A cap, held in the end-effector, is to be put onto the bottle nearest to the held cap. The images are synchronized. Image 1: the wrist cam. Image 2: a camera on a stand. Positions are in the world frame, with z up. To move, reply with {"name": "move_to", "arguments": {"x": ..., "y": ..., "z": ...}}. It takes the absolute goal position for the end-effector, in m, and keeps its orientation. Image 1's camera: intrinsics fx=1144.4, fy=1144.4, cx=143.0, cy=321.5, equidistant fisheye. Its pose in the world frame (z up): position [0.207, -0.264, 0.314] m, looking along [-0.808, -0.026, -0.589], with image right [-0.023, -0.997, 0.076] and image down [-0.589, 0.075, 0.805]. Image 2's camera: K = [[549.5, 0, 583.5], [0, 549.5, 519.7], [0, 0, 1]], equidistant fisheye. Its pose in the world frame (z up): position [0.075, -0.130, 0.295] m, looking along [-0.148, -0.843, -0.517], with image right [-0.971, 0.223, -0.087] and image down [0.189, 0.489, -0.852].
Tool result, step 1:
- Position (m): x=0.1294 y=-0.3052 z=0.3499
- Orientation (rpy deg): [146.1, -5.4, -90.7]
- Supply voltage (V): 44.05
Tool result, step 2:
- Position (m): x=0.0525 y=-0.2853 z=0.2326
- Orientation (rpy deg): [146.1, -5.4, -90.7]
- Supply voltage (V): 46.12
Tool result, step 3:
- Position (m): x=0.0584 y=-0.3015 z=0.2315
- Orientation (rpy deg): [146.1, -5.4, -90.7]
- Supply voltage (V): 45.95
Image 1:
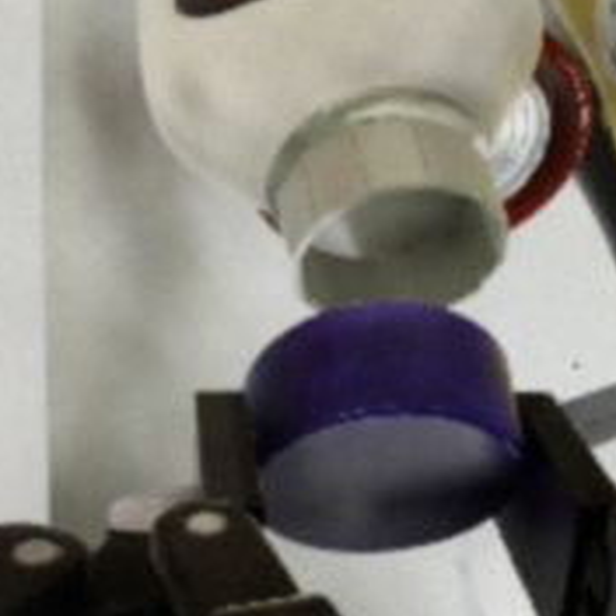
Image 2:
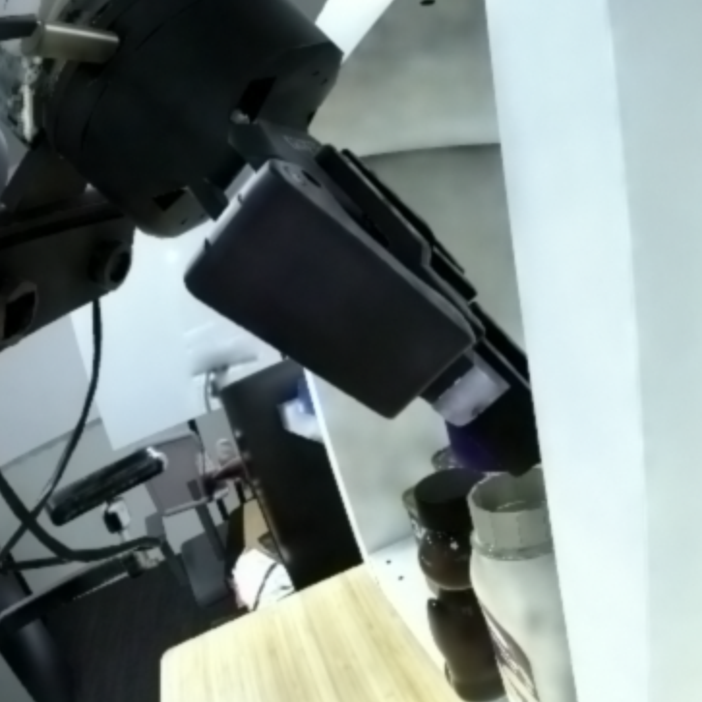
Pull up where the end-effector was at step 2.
x=0.0525 y=-0.2853 z=0.2326
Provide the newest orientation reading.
[146.1, -5.4, -90.7]
